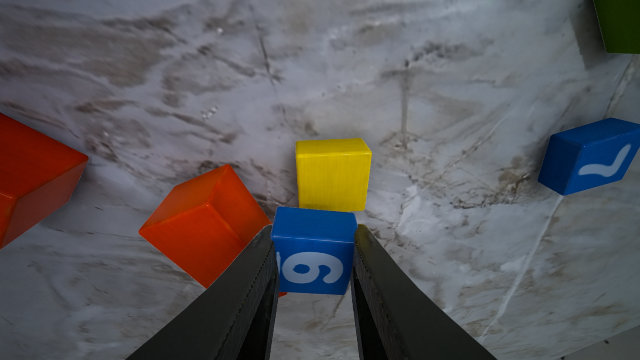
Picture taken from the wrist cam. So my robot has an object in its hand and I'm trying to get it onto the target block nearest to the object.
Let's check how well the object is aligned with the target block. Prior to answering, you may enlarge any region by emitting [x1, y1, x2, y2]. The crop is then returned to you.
[200, 80, 430, 310]
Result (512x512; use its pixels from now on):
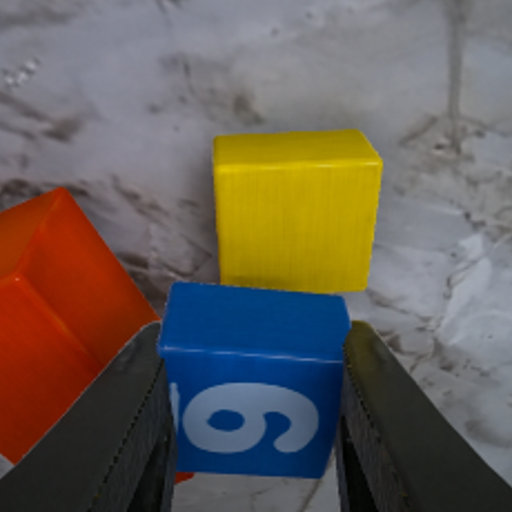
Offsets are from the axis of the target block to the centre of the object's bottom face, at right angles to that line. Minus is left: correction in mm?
11.9 mm
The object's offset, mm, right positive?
-11.9 mm
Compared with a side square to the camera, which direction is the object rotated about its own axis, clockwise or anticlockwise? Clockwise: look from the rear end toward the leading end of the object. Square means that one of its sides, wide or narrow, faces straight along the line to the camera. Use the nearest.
clockwise
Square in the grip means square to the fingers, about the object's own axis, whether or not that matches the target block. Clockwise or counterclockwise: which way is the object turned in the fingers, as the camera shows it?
clockwise
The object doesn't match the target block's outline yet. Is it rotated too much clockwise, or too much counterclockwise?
It's rotated too much clockwise.
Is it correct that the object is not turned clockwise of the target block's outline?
No
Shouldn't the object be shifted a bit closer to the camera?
Yes
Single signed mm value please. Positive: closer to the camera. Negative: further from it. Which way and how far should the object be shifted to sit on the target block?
12.7
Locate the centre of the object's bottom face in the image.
[249, 347]
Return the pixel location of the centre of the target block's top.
[298, 236]
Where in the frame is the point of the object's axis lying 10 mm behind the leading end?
[249, 395]
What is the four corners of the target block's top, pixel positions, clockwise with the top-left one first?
[213, 168], [386, 160], [368, 292], [222, 303]
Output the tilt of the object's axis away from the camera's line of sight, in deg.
46
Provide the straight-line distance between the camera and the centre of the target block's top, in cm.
8.9 cm
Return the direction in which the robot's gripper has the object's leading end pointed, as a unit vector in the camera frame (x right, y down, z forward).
[-0.03, -0.52, 0.85]
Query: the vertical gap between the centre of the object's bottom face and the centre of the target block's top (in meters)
0.0119
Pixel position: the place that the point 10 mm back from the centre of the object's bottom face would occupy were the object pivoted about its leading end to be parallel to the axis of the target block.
[254, 395]
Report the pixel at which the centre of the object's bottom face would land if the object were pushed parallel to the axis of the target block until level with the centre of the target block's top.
[245, 302]
